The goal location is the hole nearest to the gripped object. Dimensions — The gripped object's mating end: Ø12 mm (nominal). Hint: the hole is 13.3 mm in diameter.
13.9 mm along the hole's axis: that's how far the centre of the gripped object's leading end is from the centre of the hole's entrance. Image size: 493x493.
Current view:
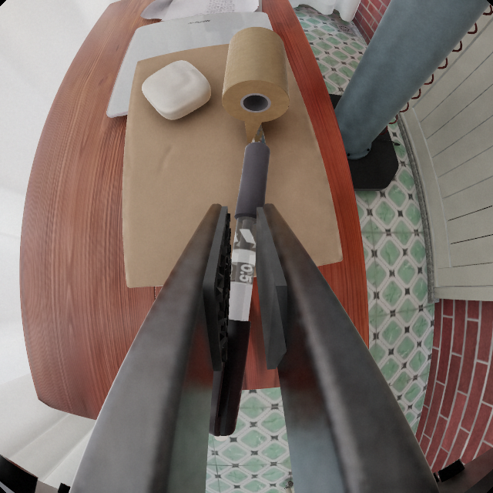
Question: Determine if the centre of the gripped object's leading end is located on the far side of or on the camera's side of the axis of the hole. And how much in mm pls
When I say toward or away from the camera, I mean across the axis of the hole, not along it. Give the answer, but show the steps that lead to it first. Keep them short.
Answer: Leading end at [261, 125], hole at [255, 103]
Gap along the axis ≈ 13.9 mm
Pushed straight in, it lands at [261, 105]
Its miss has a component of 2.1 px away from the camera
Scale that way ≈ 1.18 px/mm
Offset = 2.1 / 1.18 = 1.8 mm
Answer: Far side, 1.8 mm
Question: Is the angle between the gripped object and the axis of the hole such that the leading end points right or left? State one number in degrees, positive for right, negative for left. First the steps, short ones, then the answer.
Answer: Leading end at [261, 125]
50 mm back along its center line: [249, 213]
If it were straight, that would be at [259, 218]
The difference has a component of 10.2 px left
At about 2.35 px/mm, that's 10.2 / 2.35 = 4.3 mm
Its tail end leans asin(4.3 / 50) = 5° that way, so its leading end points right
Answer: 5
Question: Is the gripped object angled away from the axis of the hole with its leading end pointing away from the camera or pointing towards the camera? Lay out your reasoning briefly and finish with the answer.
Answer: Leading end at [261, 125]
50 mm back along its center line: [249, 213]
If it were straight, that would be at [259, 218]
The difference has a component of 3.5 px towards the camera
At about 0.6 px/mm, that's 3.5 / 0.6 = 5.8 mm
Its tail end leans asin(5.8 / 50) = 7° that way, so its leading end points away from the camera
Answer: Away
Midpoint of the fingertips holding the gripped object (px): [242, 237]
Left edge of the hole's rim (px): [243, 103]
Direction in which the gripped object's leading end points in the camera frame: [0.12, -0.96, 0.24]
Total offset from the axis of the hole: 3.5 mm
